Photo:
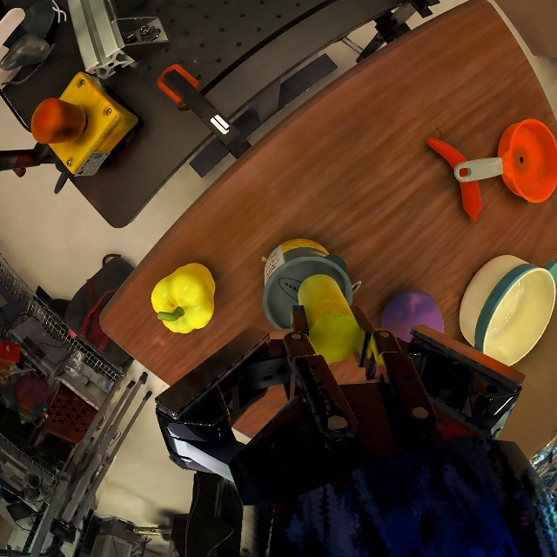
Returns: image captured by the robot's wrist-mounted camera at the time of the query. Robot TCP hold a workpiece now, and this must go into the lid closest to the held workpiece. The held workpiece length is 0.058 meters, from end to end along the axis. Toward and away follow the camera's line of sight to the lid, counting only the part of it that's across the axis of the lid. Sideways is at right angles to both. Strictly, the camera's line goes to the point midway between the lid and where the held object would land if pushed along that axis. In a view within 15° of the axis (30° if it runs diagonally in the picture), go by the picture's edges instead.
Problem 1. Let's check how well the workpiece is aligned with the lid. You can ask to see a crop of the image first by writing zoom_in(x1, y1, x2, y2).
zoom_in(220, 210, 380, 370)
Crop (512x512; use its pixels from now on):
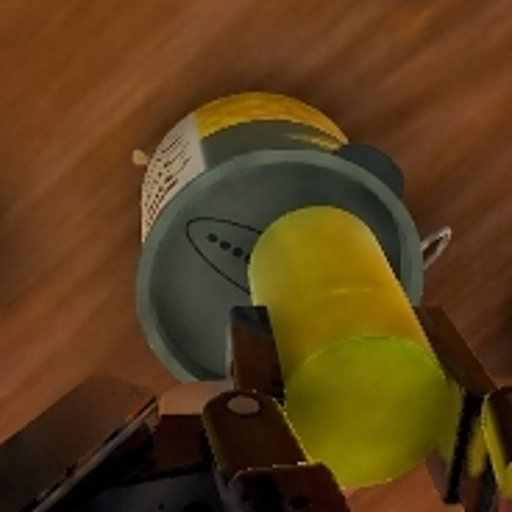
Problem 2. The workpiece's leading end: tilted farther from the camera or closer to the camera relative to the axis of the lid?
farther
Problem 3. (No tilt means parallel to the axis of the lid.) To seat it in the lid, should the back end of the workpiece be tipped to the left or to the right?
right
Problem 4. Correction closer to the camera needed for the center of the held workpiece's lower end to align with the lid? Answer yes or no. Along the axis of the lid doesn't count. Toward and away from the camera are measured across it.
no
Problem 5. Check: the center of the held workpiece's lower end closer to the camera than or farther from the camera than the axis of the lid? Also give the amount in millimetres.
3.8 mm closer
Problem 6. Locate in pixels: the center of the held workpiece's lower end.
(315, 269)
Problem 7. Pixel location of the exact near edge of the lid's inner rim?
(237, 172)
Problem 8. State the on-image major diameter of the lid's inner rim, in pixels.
263
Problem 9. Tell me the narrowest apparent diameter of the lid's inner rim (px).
233
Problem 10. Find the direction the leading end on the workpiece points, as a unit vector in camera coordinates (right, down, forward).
[0.00, -0.36, 0.93]
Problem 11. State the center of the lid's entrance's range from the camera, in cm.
20.2 cm
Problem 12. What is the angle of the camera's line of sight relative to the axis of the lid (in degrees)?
28
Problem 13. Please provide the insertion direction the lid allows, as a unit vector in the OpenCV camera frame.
[-0.05, -0.37, 0.93]
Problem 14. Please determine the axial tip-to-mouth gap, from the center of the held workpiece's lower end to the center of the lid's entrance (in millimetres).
3.5
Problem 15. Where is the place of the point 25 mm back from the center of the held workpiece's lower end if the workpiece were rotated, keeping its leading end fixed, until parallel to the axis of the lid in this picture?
(338, 323)
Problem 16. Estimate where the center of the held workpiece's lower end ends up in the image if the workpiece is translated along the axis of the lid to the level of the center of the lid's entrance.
(312, 262)
